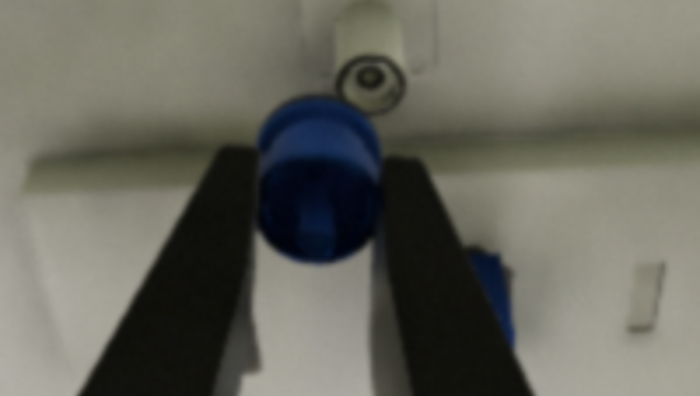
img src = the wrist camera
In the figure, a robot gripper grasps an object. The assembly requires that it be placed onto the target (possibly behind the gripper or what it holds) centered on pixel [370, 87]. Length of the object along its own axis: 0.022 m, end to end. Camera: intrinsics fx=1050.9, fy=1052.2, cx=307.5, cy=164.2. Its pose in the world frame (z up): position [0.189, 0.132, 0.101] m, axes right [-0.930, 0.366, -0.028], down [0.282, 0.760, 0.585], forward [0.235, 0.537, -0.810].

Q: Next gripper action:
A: Swing the object's tail end 10° farther from the camera, pivoting on its leading end. Move the object 6.3 mm right and 4.5 mm closer to the camera. Then slide it straight on.

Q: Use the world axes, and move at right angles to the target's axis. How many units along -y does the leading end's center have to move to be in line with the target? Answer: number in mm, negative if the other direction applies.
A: 2.0

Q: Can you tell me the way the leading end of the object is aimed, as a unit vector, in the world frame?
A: [0.08, 0.16, -0.98]

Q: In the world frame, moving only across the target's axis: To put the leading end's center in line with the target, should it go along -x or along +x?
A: -x

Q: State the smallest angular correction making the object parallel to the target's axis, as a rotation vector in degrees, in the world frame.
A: [-9, 5, 0]

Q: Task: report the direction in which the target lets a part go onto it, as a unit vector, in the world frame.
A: [0.00, 0.00, -1.00]

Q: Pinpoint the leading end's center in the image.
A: [318, 150]

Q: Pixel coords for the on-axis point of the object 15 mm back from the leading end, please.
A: [317, 210]

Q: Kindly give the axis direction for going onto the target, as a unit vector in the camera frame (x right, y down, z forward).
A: [0.03, -0.59, 0.81]

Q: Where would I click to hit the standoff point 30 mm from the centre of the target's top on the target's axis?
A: [377, 251]

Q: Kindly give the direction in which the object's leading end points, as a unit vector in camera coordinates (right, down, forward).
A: [0.01, -0.43, 0.90]

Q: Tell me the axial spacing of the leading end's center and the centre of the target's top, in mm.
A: 6.8

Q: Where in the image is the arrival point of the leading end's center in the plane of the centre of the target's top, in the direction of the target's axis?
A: [319, 118]

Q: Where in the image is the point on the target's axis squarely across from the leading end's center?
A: [372, 118]
